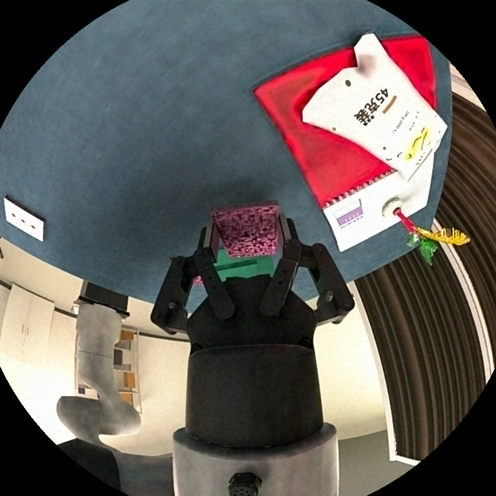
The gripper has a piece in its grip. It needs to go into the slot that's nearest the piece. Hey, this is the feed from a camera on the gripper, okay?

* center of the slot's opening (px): (235, 265)
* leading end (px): (252, 253)
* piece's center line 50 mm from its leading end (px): (248, 231)
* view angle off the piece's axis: 27°
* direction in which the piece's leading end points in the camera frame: [0.10, 0.48, 0.87]
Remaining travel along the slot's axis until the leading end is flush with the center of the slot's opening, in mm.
Unclear at this size: about 30 to 58 mm. A closer look would settle it.
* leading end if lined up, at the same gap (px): (231, 251)
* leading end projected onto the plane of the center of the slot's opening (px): (254, 267)
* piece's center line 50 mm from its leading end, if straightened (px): (248, 227)
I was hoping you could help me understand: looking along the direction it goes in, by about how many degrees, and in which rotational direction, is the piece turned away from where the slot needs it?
6° clockwise
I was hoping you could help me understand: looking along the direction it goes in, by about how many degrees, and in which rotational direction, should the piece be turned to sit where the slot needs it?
6° counterclockwise
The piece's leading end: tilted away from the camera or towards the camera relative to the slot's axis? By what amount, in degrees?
away, 6°
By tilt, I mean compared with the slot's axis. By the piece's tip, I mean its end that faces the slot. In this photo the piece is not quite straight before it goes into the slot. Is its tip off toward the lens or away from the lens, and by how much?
Away from the lens, 6°
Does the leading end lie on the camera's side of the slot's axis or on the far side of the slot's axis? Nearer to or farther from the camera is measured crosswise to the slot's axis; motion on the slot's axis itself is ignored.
camera's side
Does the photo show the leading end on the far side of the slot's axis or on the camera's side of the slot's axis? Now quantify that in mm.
camera's side, 11.5 mm
